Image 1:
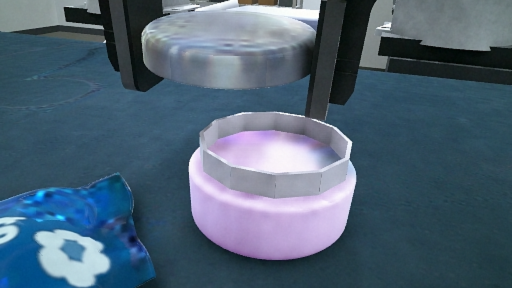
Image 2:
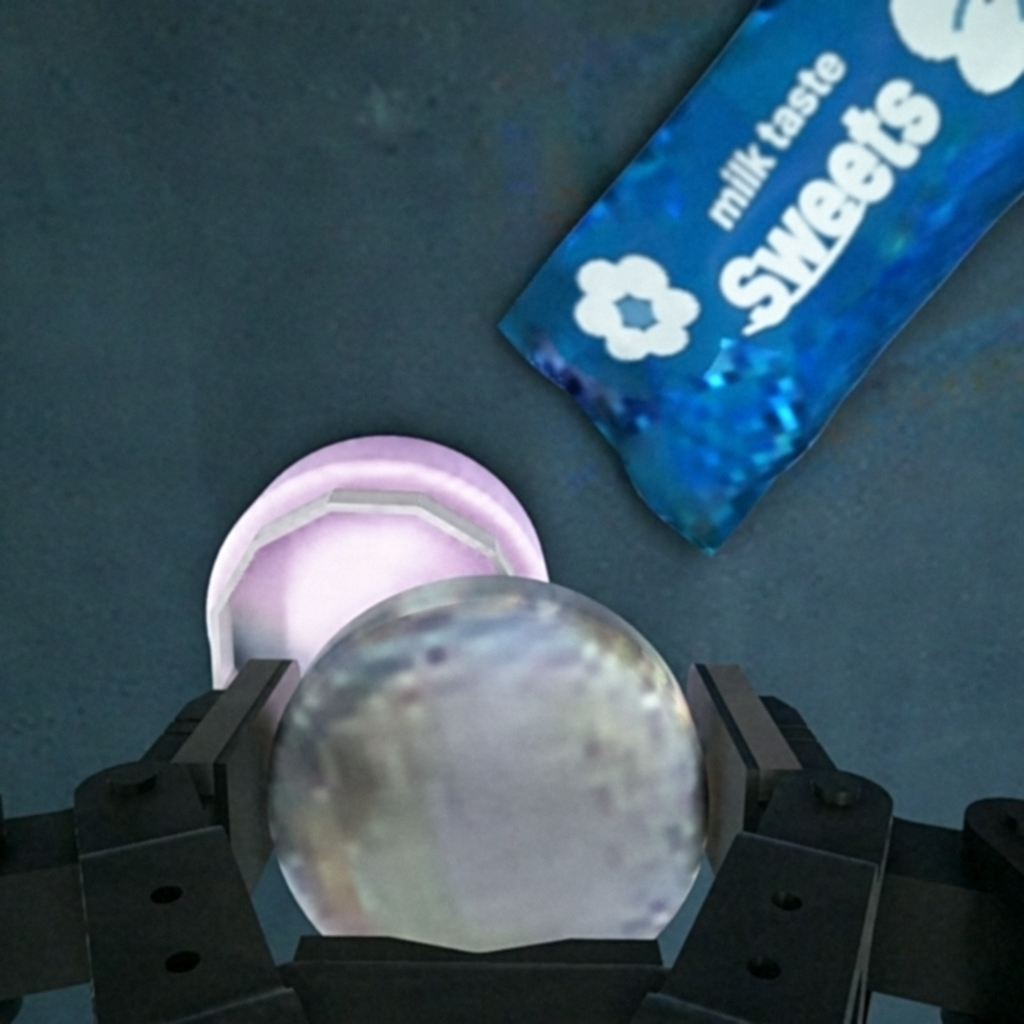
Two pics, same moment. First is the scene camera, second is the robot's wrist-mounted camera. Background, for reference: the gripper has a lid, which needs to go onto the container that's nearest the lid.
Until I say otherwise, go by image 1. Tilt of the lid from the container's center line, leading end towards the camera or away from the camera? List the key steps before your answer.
If it were straight, the lid would be seen about 78° from end-on
It's seen about 73° from end-on
Its back end leans 78 - 73 = 5° towards the camera, so its leading end points away from the camera
So: away
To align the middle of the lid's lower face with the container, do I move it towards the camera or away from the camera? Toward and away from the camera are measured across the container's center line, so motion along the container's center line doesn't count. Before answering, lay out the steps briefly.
Image 1: leading end at (231, 57), container at (275, 137)
Image 2: leading end at (489, 776), container at (373, 657)
Let g be the gap along the axis, d the offset away from image 1's camera, and s the offset to the right in image 1
s ≈ -16.9 mm
In image 1 it looks 26.9 mm out along the axis: 0.92 g + 0.4 d + 0.03 s = 26.9
In image 2 it looks 12.6 mm out along the axis: 0.46 g + 0.77 d + 0.43 s = 12.6
Solving: g = 25.1 mm, d = 10.8 mm
So: towards
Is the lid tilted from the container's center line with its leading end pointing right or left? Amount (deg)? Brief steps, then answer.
Leading end at (231, 57)
10 mm back along its center line: (231, 28)
If it were straight, that would be at (232, 28)
The difference has a component of 0.2 px left
At about 2.93 px/mm, that's 0.2 / 2.93 = 0.1 mm
Its back end leans asin(0.1 / 10) = 1° that way, so its leading end points right
So: right, 1 deg
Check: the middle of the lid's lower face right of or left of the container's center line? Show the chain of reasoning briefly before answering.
Leading end at (231, 57), container at (275, 137)
Gap along the axis ≈ 25.1 mm
Pushed straight on, it lands at (230, 123)
Its miss has a component of 45.8 px left
Scale that way ≈ 2.71 px/mm
Offset = 45.8 / 2.71 = 16.9 mm
So: left
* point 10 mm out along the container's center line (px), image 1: (277, 110)
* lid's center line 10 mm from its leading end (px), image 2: (488, 813)
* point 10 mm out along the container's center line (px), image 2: (365, 687)
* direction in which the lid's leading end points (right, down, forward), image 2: [0.00, -0.22, 0.98]
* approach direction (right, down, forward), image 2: [-0.02, -0.31, 0.95]
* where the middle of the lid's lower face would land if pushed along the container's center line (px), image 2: (489, 691)
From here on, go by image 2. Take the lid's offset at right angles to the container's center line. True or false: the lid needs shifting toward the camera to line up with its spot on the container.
True
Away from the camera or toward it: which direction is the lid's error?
Away from the camera.
